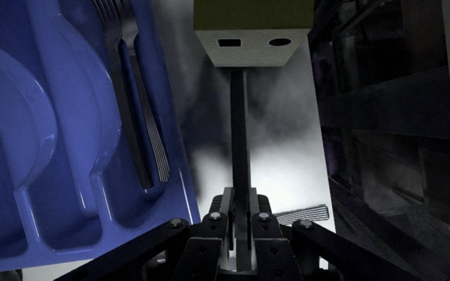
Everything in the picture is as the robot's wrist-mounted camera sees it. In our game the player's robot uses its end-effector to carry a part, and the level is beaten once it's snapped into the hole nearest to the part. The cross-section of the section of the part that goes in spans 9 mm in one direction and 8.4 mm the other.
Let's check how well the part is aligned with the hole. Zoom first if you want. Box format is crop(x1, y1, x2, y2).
crop(190, 10, 290, 110)
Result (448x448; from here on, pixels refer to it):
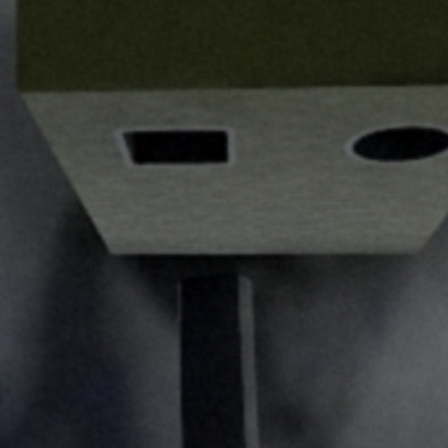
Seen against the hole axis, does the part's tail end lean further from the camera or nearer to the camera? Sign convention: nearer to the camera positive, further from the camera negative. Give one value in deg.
-2
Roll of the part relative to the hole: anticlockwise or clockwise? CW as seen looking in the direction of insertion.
Anticlockwise
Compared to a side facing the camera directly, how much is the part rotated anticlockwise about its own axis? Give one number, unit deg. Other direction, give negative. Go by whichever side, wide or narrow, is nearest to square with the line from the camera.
16
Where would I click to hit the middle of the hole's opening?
(177, 148)
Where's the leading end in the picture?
(215, 279)
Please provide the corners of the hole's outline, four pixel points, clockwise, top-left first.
(121, 130), (227, 129), (228, 163), (133, 164)
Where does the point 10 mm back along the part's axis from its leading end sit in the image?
(218, 352)
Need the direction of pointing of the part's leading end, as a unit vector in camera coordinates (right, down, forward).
[-0.05, -0.99, -0.14]
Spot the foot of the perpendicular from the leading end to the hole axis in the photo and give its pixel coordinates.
(174, 279)
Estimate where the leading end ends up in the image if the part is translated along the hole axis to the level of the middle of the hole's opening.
(218, 147)
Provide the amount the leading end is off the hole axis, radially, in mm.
5.7
